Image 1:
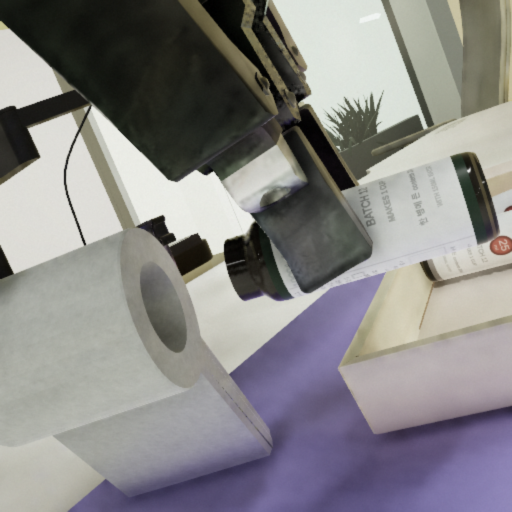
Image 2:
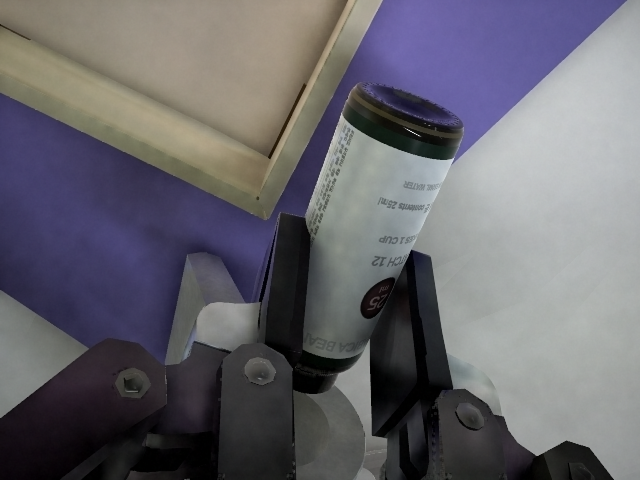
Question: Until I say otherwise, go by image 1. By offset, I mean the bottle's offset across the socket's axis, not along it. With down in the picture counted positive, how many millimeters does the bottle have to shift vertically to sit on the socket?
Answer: 2.7 mm
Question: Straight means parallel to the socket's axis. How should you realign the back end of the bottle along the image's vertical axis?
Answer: Tilt it up
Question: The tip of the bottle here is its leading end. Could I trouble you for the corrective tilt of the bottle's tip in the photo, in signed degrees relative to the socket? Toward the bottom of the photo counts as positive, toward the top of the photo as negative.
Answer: +3°
